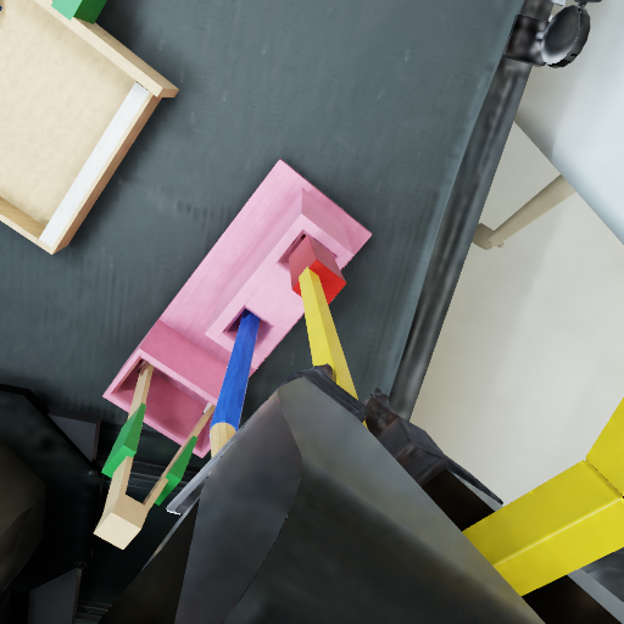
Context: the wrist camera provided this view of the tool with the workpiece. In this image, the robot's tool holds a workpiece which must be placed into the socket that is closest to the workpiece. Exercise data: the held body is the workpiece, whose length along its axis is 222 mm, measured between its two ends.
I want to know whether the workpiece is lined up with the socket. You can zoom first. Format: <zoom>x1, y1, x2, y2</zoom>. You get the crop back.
<zoom>240, 200, 380, 340</zoom>
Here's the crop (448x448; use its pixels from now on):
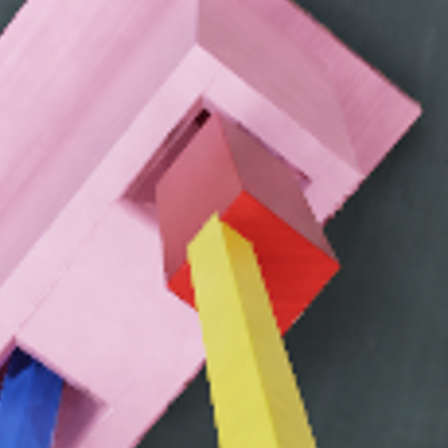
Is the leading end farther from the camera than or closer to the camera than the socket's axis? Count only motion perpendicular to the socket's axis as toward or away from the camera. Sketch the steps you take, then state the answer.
Leading end at (223, 178), socket at (213, 191)
Gap along the axis ≈ 12.9 mm
Pushed straight in, it lands at (222, 157)
Its miss has a component of 34.4 px closer to the camera
Scale that way ≈ 6.09 px/mm
Offset = 34.4 / 6.09 = 5.6 mm
Final answer: Closer
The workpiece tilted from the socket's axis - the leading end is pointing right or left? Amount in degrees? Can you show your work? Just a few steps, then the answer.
Leading end at (223, 178)
50 mm back along its center line: (246, 256)
If it were straight, that would be at (227, 286)
The difference has a component of 20.4 px right
At about 8.06 px/mm, that's 20.4 / 8.06 = 2.5 mm
Its tail end leans asin(2.5 / 50) = 3° that way, so its leading end points left
Final answer: Left, 3°
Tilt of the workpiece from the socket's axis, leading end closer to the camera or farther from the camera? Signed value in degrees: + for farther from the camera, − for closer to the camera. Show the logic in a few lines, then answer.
Leading end at (223, 178)
50 mm back along its center line: (246, 256)
If it were straight, that would be at (227, 286)
The difference has a component of 29.0 px closer to the camera
At about 7.65 px/mm, that's 29.0 / 7.65 = 3.8 mm
Its tail end leans asin(3.8 / 50) = 4° that way, so its leading end points farther from the camera
Final answer: 4
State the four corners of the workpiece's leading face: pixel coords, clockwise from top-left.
(215, 109), (292, 170), (230, 246), (153, 187)
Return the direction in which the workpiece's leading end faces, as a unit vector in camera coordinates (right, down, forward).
[-0.06, -0.29, 0.95]
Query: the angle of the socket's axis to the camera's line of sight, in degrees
16°
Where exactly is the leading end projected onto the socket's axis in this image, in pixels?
(213, 215)
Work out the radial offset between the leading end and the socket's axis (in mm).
5.9 mm
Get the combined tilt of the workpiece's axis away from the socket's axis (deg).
5°
